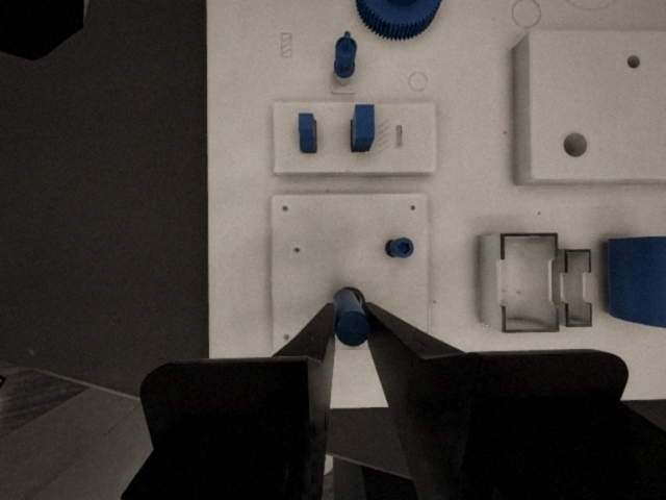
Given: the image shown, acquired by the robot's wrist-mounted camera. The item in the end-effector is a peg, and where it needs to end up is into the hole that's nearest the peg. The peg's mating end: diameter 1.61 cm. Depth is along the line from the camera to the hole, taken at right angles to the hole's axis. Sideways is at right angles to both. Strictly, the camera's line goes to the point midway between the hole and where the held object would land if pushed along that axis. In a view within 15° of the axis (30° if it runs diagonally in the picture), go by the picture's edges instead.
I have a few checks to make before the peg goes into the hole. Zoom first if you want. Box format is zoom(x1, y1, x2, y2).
zoom(290, 250, 400, 360)
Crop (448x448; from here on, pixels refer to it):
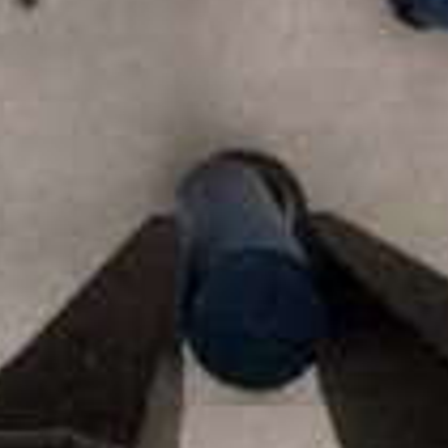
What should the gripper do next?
Shift the peg 3.1 mm to the right and 3.4 mm away from the viewer. Then push it straight in.
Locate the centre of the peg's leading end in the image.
(221, 203)
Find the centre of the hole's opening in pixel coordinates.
(244, 213)
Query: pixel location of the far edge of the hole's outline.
(262, 260)
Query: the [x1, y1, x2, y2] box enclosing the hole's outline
[195, 164, 294, 263]
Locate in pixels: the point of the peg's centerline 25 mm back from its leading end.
(235, 248)
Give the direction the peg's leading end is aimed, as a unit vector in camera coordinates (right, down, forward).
[-0.02, 0.00, 1.00]
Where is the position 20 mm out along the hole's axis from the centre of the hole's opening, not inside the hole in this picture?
(259, 248)
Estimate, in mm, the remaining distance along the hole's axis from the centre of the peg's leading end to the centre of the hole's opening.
Unclear at this size: probably 0 to 13 mm. A closer look would settle it.
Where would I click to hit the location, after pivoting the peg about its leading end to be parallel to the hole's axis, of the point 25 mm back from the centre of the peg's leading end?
(235, 247)
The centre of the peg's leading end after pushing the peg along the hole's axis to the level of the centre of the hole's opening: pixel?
(220, 201)
